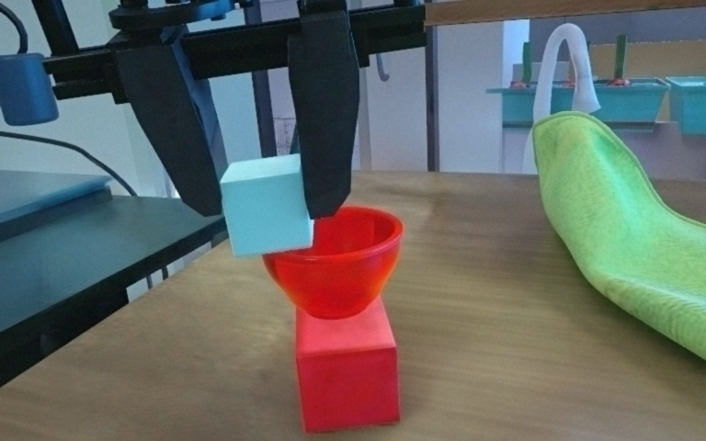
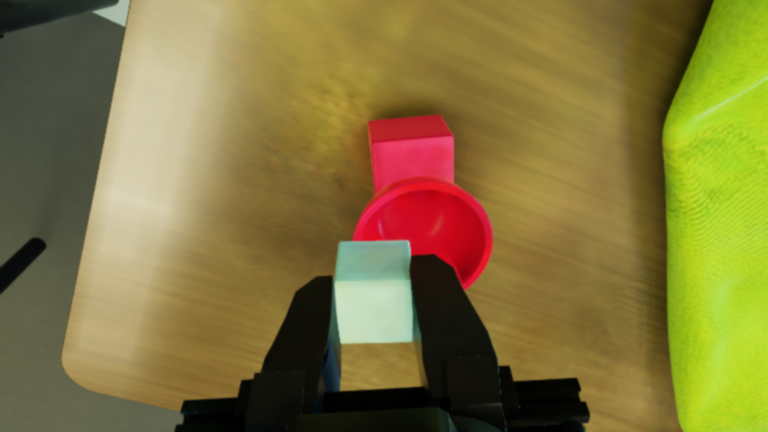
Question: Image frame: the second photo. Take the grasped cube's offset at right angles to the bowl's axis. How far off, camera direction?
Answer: 4.4 mm too far from the camera.
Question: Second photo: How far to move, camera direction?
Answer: 4.4 mm toward the camera.
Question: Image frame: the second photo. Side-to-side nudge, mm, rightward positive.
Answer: 17.2 mm
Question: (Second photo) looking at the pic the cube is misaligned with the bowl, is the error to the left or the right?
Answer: to the left
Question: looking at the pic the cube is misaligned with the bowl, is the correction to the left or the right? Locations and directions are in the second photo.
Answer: to the right
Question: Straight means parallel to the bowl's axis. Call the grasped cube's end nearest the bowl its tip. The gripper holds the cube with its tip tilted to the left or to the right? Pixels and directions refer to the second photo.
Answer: The tip is tilted to the right.
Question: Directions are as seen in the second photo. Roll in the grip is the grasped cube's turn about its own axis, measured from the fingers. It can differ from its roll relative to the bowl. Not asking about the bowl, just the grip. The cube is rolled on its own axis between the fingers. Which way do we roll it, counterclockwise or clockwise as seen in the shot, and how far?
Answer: Counterclockwise, 3.1°
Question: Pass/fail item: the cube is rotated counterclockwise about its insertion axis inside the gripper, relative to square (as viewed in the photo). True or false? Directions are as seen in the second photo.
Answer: False
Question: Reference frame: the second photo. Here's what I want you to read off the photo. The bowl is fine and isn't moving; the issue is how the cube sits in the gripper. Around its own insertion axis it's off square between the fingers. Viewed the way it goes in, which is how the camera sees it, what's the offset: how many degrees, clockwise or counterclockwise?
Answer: 3.1 degrees clockwise
